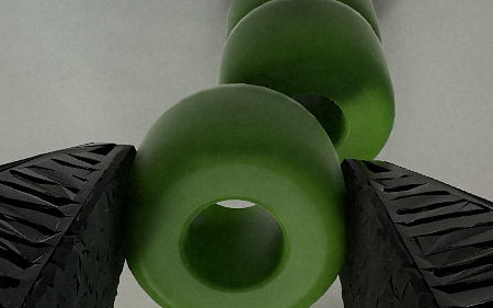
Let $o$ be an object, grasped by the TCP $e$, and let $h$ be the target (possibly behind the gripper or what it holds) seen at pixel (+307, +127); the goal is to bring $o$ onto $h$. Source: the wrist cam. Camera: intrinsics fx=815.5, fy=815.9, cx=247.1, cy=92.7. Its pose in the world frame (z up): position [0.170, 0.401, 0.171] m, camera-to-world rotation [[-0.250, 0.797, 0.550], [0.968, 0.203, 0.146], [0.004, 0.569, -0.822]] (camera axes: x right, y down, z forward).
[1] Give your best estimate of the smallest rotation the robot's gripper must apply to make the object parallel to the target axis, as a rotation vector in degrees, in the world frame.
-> [-4, 12, 0]
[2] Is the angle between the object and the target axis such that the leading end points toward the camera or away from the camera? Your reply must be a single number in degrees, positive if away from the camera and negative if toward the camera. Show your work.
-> Leading end at (237, 169)
10 mm back along its center line: (236, 206)
If it were straight, that would be at (236, 220)
The difference has a component of 12.7 px toward the camera
At about 5.81 px/mm, that's 12.7 / 5.81 = 2.2 mm
Its rear end leans asin(2.2 / 10) = 13° that way, so its leading end points away from the camera
Final answer: 13
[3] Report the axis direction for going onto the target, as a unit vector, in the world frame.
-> [0.00, 0.00, -1.00]
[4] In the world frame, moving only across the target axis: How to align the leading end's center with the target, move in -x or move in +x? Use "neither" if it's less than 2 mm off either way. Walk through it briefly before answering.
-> Move right ≈ 10.5 mm, along [-0.30, 0.95, 0.00]
Move away from the camera ≈ 2.7 mm, along [0.95, 0.30, 0.00]
x: 10.5 × -0.3 + 2.7 × 0.95 = -0.6 mm
Final answer: neither
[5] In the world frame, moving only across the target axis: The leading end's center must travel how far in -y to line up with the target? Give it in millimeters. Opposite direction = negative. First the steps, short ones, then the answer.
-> Move right ≈ 10.5 mm, along [-0.30, 0.95, 0.00]
Move away from the camera ≈ 2.7 mm, along [0.95, 0.30, 0.00]
y: 10.5 × 0.95 + 2.7 × 0.3 = 10.8 mm
Final answer: -10.8
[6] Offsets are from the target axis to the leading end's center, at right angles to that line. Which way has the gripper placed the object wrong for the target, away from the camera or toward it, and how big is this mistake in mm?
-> Toward the camera, 2.7 mm.
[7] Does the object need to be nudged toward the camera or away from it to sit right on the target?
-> Away from it
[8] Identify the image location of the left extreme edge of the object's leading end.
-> (141, 174)
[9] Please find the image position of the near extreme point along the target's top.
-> (306, 54)
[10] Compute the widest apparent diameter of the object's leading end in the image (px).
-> 192 px
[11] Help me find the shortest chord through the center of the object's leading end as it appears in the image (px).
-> 170 px
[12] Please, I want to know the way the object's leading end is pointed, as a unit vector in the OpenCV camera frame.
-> [0.00, -0.38, 0.93]
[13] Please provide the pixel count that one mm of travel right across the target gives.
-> 6.6
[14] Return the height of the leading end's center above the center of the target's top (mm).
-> 12.4 mm
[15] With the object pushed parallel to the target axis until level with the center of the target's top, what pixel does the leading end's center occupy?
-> (237, 116)
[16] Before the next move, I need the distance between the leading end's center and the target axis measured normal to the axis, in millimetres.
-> 10.8 mm
